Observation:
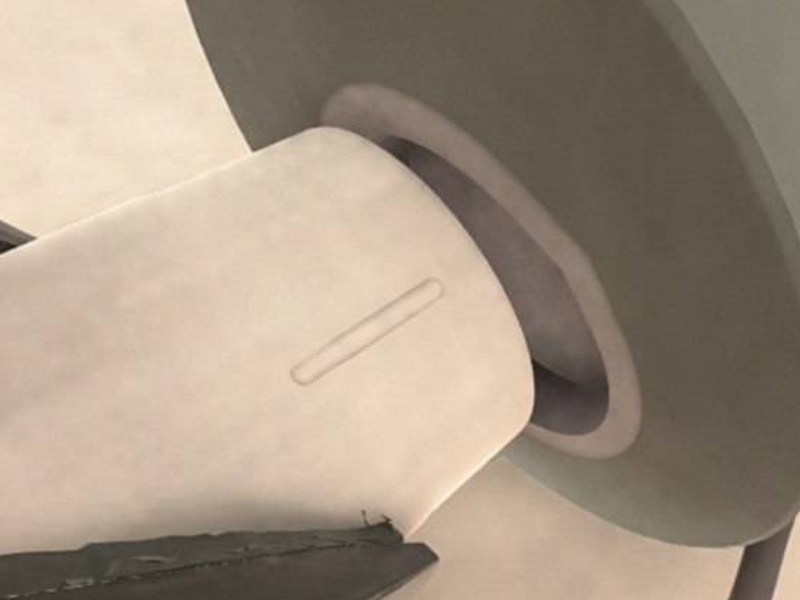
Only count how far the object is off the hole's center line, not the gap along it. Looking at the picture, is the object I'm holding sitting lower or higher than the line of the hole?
higher

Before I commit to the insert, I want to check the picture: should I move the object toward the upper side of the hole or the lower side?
Move it toward the lower side in the picture.

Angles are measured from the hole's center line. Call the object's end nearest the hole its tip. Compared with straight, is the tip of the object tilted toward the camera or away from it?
The tip is tilted 6° away from the camera.

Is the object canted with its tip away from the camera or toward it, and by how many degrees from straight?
Tip away from the camera, 6°

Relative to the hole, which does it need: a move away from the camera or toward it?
toward

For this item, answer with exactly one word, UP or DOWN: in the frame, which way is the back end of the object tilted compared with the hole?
UP

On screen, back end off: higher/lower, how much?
Higher, 5°

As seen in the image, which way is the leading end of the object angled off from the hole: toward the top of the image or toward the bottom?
bottom
